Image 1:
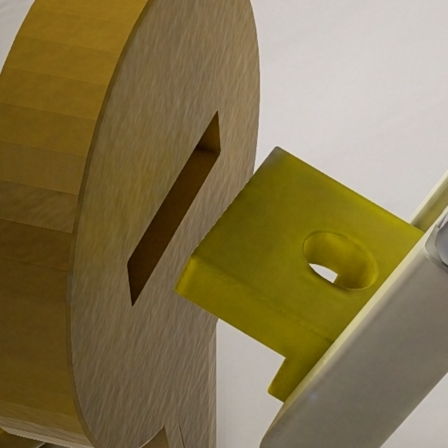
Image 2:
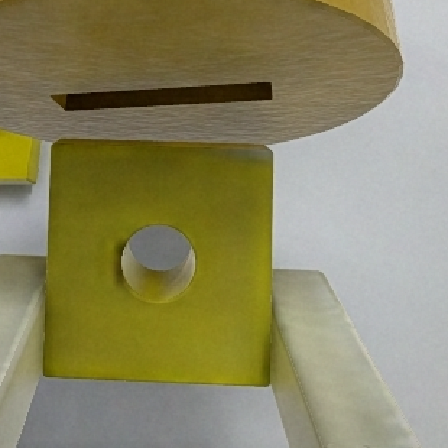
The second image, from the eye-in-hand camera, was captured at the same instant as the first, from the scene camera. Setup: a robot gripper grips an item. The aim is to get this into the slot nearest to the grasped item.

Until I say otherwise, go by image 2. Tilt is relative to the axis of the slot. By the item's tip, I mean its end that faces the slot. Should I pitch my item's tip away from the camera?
Yes.
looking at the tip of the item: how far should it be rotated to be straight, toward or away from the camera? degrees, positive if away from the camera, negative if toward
+22°
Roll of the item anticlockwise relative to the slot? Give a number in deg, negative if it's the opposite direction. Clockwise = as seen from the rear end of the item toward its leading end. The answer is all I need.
-10
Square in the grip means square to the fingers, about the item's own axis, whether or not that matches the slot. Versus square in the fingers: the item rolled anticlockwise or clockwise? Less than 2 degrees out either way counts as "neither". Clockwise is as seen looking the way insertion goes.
neither
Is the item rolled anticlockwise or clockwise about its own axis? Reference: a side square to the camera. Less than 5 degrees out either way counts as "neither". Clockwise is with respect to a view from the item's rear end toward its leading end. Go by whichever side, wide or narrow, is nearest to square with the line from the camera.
neither
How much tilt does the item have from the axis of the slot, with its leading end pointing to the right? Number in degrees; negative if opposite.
1
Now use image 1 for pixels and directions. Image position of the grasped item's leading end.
(226, 214)
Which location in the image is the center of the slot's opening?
(176, 204)
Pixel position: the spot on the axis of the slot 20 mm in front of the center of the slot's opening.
(266, 222)
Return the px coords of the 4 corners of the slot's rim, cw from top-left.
(217, 109), (220, 152), (132, 307), (126, 263)
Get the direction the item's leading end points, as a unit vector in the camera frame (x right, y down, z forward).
[-0.86, -0.51, 0.03]
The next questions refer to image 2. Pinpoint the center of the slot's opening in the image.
(160, 97)
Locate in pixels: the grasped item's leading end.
(161, 143)
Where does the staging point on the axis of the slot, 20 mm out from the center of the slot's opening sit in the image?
(160, 182)
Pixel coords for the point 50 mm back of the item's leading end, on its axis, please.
(156, 367)
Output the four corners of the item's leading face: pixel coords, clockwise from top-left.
(50, 143), (58, 137), (266, 144), (273, 150)
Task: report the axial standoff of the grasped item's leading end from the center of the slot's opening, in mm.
11.1 mm
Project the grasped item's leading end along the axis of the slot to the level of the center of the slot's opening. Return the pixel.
(161, 97)
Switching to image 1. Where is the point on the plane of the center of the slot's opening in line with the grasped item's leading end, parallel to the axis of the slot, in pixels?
(177, 204)
